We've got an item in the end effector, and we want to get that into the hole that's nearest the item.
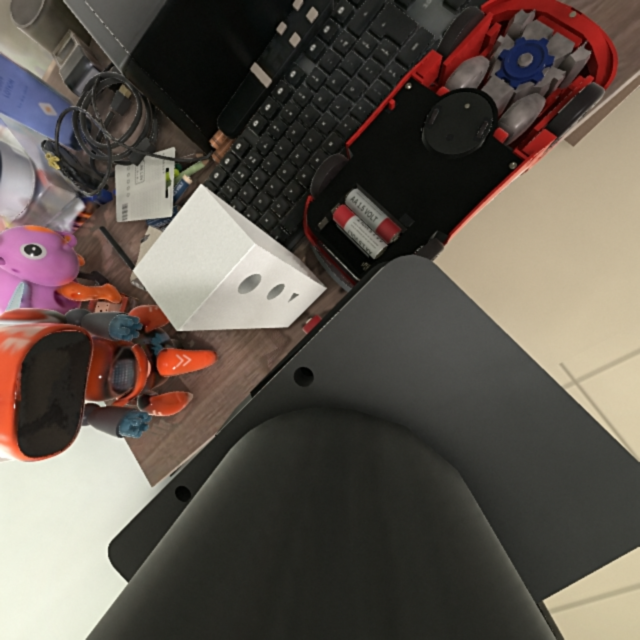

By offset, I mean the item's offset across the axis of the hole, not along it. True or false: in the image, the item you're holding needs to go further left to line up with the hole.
True
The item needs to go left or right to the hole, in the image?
Left
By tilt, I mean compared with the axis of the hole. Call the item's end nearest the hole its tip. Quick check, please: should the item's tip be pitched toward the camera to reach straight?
No
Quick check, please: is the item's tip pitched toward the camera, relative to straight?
Yes
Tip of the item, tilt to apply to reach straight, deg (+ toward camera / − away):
-7°
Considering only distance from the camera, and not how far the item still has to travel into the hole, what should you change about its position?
Move it farther from the camera
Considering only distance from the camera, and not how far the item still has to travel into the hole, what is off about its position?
It is too close to the camera
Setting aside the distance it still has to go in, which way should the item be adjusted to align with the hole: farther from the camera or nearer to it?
Farther
